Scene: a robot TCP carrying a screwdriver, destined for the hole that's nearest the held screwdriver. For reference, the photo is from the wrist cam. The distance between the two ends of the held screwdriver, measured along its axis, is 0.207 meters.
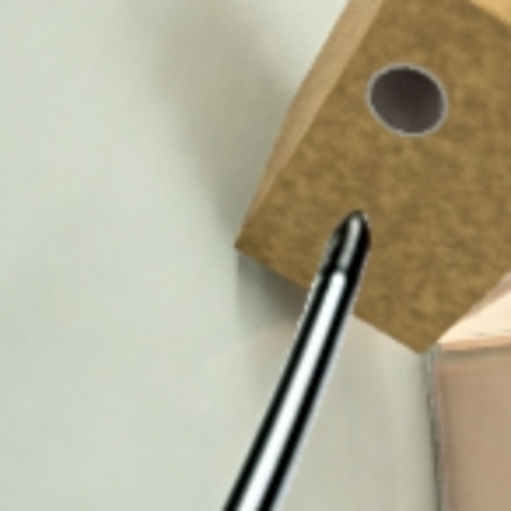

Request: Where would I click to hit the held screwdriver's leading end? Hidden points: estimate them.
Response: (359, 214)

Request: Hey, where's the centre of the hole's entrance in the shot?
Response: (407, 101)

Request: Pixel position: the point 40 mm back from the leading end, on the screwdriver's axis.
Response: (265, 464)

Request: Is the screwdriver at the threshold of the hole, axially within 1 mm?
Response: no

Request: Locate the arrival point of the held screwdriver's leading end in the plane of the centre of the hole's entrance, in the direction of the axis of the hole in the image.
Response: (386, 106)

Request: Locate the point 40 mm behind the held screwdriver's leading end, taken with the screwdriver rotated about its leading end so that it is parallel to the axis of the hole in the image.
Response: (269, 492)

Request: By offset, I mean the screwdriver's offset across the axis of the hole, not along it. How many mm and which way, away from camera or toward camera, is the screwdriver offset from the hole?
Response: 1.9 mm away from the camera.

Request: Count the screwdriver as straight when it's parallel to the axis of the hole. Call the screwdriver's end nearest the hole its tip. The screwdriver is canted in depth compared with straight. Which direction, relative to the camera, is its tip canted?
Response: Away from the camera

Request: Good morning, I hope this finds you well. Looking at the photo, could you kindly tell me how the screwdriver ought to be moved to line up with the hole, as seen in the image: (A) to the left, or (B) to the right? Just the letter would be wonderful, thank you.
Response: B

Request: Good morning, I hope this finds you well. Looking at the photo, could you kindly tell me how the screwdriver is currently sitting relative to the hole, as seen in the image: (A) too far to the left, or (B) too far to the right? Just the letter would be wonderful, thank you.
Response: A
